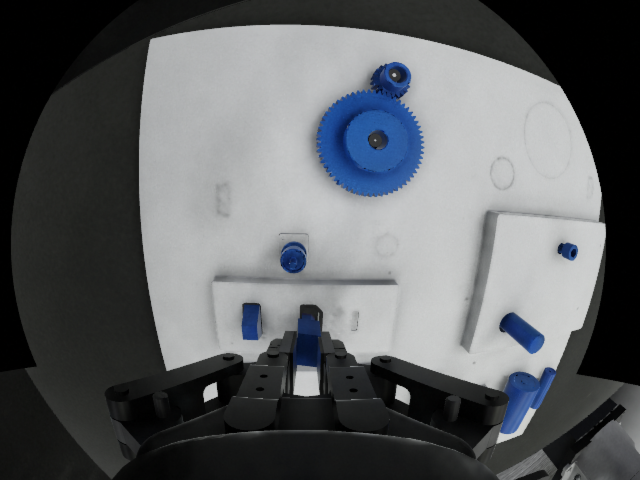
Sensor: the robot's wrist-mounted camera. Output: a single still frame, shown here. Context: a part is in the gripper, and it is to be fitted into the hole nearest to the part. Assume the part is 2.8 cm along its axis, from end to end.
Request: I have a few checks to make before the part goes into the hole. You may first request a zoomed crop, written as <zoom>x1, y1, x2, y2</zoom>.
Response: <zoom>250, 270, 350, 370</zoom>
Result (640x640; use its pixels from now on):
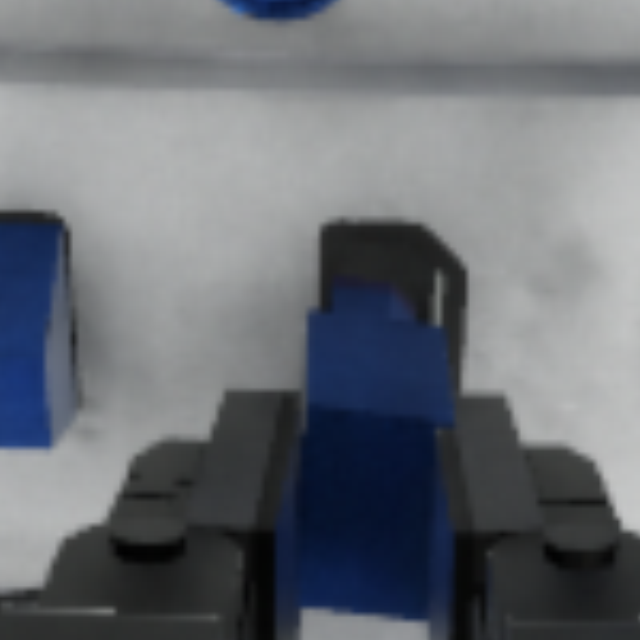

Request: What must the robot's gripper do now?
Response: Move the part 3 mm right and 2 mm toward the camera. Then push it straight in.
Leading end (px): [365, 358]
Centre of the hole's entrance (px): [391, 328]
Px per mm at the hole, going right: 10.2
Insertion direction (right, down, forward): [-0.06, -0.22, 0.97]
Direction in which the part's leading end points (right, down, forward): [-0.04, -0.21, 0.98]
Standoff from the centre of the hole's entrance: 3 mm
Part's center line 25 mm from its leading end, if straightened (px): [371, 502]
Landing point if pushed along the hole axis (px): [364, 345]
